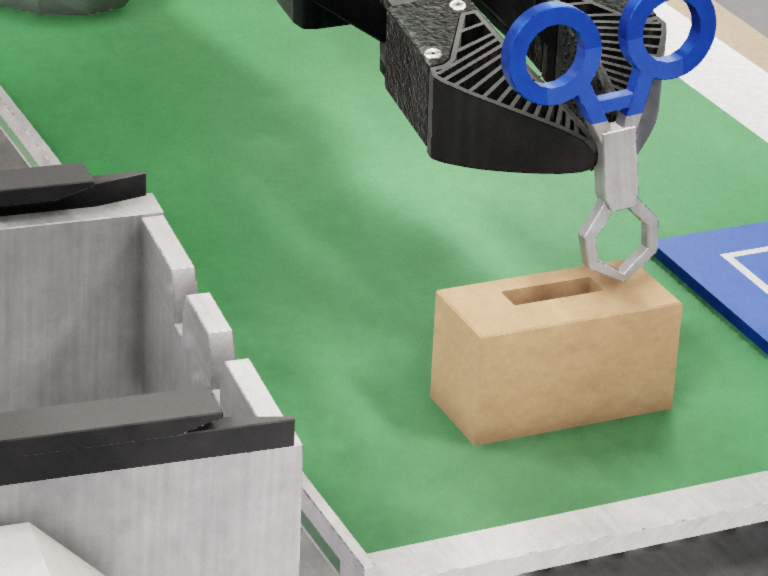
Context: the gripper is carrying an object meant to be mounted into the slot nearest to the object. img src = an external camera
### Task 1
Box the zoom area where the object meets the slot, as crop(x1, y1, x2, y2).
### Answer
crop(408, 0, 768, 360)
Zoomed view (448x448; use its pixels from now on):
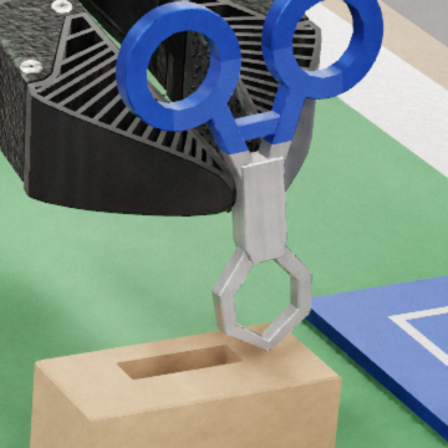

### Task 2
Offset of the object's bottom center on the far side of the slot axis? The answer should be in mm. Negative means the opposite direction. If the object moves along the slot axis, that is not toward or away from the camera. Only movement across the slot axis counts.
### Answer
3.0

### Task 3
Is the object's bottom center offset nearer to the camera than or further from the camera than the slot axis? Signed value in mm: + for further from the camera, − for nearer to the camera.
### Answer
3.0

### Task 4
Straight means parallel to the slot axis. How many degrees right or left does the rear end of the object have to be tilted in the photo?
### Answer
7.1° right.

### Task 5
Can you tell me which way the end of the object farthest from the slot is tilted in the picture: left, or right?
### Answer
Left

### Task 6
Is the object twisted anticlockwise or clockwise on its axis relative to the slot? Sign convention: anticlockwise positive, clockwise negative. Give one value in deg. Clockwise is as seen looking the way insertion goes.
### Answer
-1.0

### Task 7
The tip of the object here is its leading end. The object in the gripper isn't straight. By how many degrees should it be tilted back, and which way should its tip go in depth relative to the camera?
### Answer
1.8°, tip away from the camera

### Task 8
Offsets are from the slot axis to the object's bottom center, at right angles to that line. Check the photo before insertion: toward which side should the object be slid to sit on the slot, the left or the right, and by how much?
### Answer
The left, 18.3 mm

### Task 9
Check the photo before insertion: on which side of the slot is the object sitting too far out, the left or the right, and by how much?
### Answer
The right, 18.3 mm
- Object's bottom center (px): (265, 347)
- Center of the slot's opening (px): (179, 362)
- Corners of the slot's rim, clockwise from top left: (115, 362), (226, 344), (244, 361), (132, 380)
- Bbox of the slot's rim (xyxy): [115, 344, 244, 380]
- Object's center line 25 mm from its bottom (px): (260, 242)
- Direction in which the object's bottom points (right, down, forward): [0.08, 0.91, 0.41]
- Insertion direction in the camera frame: [-0.04, 0.89, 0.45]
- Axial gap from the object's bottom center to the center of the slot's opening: 3.7 mm
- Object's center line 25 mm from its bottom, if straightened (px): (274, 244)
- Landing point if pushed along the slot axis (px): (263, 363)
